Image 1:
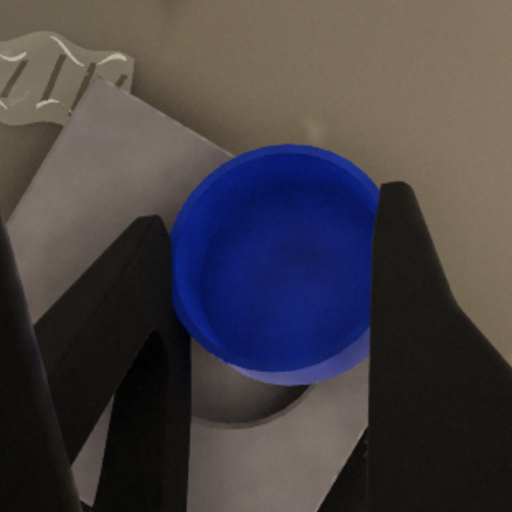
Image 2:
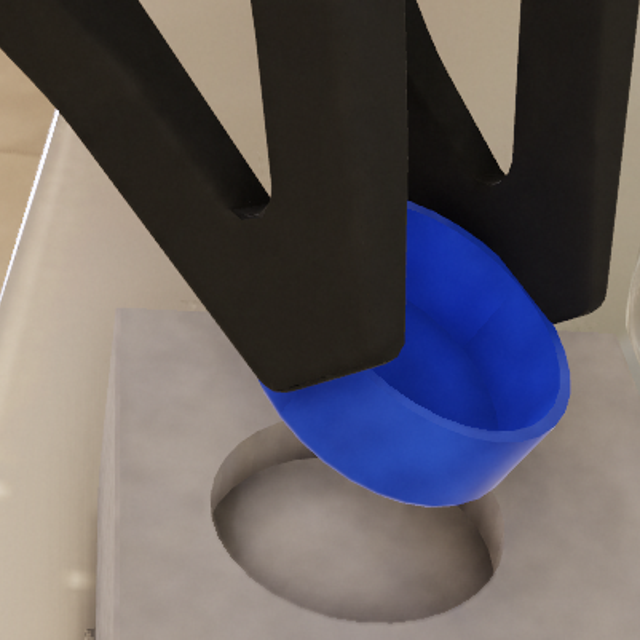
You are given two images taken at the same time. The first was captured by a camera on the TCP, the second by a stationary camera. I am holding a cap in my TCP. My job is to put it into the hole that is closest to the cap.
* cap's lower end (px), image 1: [298, 279]
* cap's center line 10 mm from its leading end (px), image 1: [281, 257]
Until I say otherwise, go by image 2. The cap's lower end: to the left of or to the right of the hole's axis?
left
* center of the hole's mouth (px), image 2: [358, 511]
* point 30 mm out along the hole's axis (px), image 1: [229, 341]
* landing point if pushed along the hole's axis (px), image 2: [334, 588]
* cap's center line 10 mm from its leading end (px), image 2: [431, 318]
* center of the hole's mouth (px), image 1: [231, 326]
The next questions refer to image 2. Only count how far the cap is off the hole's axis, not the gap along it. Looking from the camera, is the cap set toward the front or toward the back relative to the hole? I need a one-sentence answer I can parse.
It is set toward the front.
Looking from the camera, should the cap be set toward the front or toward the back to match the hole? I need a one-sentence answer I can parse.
It should be set toward the back.
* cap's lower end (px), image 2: [374, 385]
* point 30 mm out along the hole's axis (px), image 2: [403, 285]
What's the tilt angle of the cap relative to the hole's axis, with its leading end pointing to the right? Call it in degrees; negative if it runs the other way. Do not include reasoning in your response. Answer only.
-23
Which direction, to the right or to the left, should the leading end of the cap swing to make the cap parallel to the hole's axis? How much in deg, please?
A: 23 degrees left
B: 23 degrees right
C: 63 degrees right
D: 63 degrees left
B
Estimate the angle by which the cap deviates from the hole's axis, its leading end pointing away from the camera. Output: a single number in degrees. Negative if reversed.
+2
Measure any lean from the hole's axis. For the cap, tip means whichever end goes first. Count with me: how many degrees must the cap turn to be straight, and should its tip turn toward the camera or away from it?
2 degrees, toward the camera.
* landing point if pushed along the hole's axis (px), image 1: [290, 274]
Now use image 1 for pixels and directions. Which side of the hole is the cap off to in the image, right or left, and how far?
Right, 9.1 mm
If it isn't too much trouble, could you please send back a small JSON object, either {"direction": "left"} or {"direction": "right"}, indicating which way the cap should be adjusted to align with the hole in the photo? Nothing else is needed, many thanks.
{"direction": "left"}
